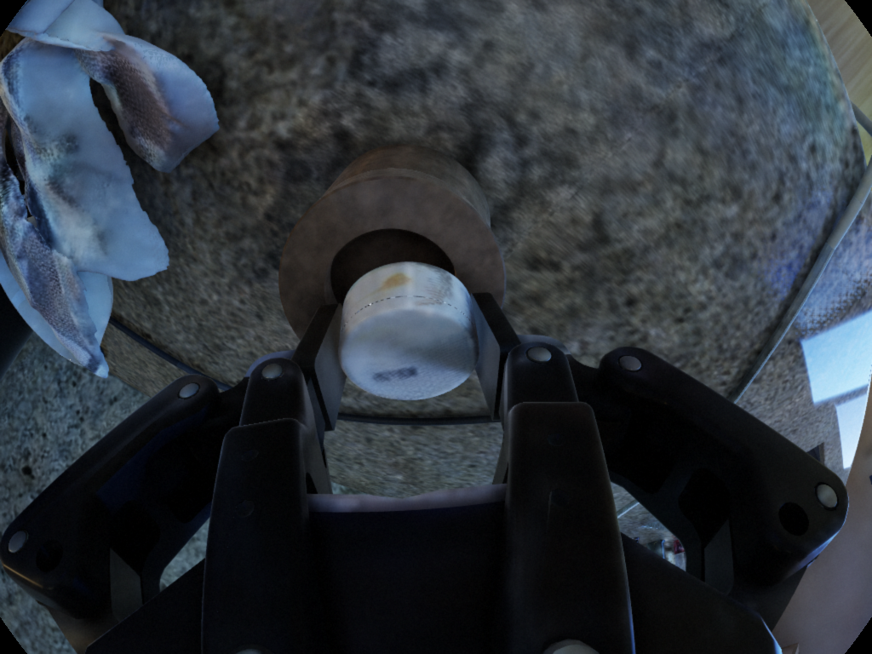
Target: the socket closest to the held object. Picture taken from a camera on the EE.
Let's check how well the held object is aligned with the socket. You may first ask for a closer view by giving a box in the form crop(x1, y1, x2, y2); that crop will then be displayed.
crop(270, 190, 530, 450)
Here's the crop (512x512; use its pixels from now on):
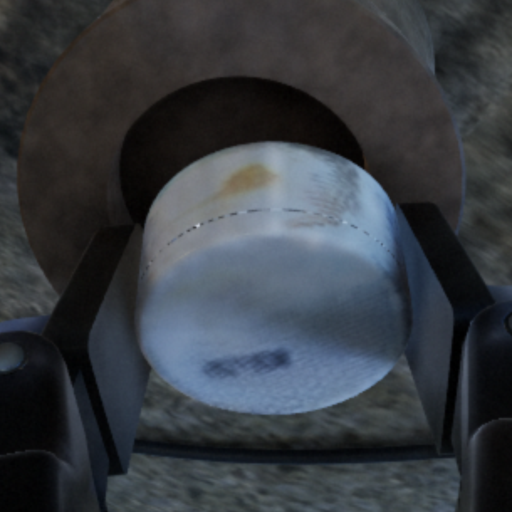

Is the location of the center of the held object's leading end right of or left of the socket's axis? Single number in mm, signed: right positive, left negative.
+5.4

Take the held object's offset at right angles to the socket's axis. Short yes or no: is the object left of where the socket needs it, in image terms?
No

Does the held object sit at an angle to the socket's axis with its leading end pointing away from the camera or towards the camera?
towards

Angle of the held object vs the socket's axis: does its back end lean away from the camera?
yes

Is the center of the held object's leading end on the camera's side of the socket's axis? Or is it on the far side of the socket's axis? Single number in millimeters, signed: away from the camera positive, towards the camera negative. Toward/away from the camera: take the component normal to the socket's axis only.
+4.7

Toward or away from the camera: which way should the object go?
Toward the camera

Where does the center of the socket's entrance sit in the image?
(239, 206)

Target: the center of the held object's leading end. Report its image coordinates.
(271, 247)

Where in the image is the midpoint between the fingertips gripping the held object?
(271, 262)

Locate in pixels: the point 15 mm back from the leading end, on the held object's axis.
(273, 317)

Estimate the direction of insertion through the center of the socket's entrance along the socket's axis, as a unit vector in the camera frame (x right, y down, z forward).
[-0.08, -0.52, 0.85]

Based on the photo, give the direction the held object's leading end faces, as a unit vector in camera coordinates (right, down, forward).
[-0.07, -0.70, 0.71]

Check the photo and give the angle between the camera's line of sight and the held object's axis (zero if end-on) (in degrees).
42°

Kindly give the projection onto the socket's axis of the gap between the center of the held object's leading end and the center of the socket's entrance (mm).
4.9 mm

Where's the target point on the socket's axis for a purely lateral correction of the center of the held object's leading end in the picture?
(238, 220)

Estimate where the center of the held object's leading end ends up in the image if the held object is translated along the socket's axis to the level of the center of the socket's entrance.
(271, 233)
